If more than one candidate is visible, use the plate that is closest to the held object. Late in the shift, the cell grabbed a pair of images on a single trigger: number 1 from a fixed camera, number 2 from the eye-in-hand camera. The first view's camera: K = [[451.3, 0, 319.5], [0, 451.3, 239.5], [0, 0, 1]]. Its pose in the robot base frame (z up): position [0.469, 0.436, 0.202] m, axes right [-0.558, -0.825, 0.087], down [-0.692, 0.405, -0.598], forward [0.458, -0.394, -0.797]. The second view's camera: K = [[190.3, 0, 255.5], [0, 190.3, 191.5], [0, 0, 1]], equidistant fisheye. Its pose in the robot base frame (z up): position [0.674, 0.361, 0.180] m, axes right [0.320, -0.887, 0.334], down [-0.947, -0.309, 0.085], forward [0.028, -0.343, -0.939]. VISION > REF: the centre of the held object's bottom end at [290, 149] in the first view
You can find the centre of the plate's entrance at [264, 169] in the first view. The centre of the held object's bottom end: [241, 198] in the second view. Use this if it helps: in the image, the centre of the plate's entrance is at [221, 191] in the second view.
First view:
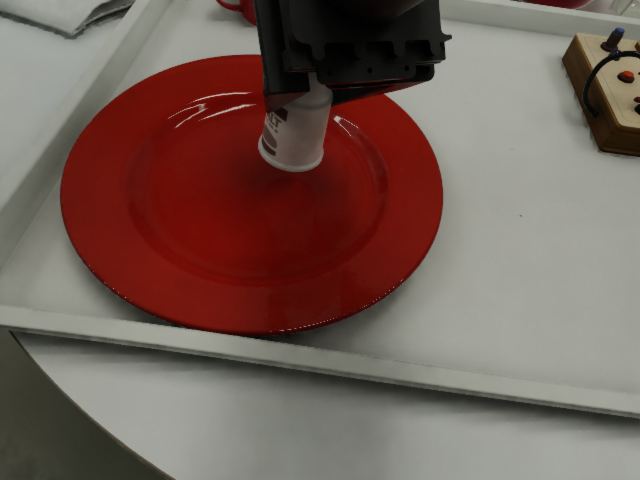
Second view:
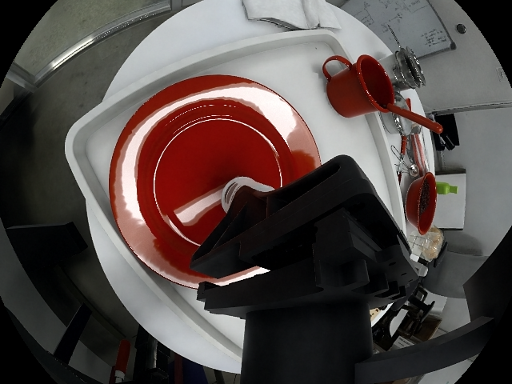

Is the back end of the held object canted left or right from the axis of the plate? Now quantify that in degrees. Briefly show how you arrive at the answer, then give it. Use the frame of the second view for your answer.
Leading end at [241, 198]
10 mm back along its center line: [245, 199]
If it were straight, that would be at [244, 199]
The difference has a component of 0.9 px right
At about 0.95 px/mm, that's 0.9 / 0.95 = 0.9 mm
Its back end leans asin(0.9 / 10) = 5° that way, so its leading end points left
Answer: right, 5°
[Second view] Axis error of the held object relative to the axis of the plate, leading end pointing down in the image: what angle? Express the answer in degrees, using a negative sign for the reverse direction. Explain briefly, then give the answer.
Leading end at [241, 198]
10 mm back along its center line: [245, 199]
If it were straight, that would be at [244, 199]
The difference has a component of 0.7 px down in the image
At about 0.98 px/mm, that's 0.7 / 0.98 = 0.7 mm
Its back end leans asin(0.7 / 10) = 4° that way, so its leading end points up in the image
Answer: -4
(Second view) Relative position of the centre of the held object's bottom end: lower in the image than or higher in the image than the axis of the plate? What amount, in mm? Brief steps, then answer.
Leading end at [241, 198], plate at [221, 191]
Gap along the axis ≈ 8.8 mm
Pushed straight in, it lands at [239, 197]
Its miss has a component of 6.6 px down in the image
Scale that way ≈ 0.91 px/mm
Offset = 6.6 / 0.91 = 7.3 mm
Answer: lower, 7.3 mm
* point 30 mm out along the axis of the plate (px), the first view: [263, 135]
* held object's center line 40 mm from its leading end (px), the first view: [300, 100]
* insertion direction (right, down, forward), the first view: [-0.09, 0.60, 0.80]
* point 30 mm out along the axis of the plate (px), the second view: [226, 193]
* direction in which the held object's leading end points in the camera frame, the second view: [-0.42, -0.15, 0.89]
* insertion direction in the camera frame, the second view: [-0.33, -0.08, 0.94]
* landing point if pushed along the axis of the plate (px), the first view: [290, 159]
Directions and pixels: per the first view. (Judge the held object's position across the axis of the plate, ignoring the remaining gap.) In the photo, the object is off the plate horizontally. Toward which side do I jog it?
The left side
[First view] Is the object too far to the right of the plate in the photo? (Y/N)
Y
